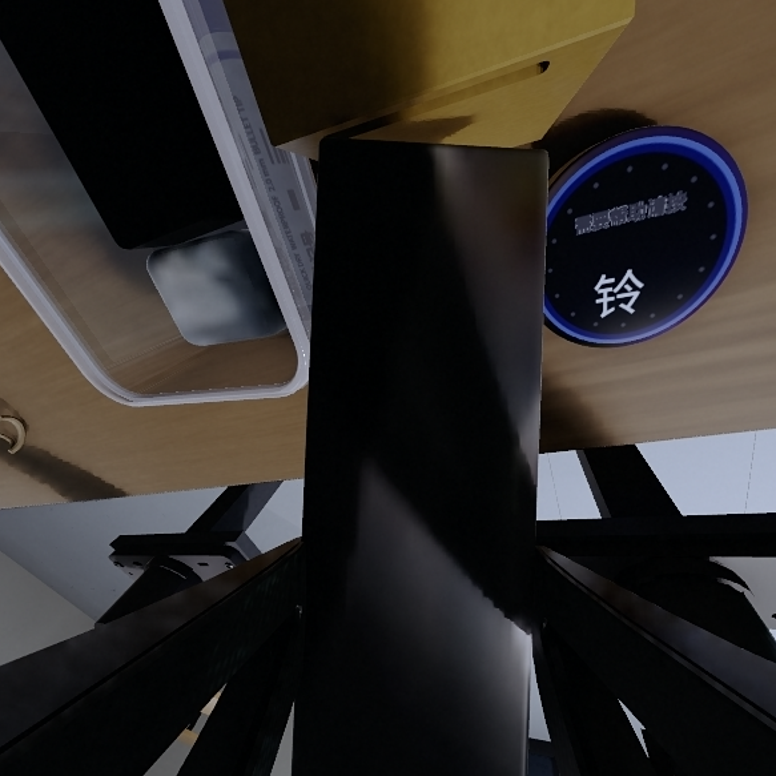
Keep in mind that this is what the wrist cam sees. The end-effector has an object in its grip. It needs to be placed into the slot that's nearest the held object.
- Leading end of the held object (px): (434,148)
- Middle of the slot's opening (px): (425,107)
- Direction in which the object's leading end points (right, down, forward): [0.04, -1.00, 0.01]
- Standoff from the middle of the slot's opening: 8.4 mm
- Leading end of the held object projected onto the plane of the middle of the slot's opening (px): (427,97)

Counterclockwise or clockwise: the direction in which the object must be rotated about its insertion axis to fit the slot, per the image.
counterclockwise

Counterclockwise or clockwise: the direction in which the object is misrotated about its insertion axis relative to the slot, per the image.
clockwise

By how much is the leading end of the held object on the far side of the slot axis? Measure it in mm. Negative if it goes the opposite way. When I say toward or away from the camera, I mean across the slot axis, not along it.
-4.9

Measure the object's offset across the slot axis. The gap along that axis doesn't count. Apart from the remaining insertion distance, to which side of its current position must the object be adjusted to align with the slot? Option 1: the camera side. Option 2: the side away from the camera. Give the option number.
2

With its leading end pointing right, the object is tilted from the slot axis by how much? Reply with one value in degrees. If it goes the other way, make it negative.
10

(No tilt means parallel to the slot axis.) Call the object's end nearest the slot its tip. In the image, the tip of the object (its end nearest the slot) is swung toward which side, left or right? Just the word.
right

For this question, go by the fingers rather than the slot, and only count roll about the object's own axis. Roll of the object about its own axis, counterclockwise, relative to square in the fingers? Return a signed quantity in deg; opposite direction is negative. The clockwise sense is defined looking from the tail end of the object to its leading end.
-1

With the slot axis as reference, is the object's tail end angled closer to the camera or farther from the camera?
Closer

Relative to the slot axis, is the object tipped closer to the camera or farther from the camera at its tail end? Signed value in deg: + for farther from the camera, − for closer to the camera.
-27
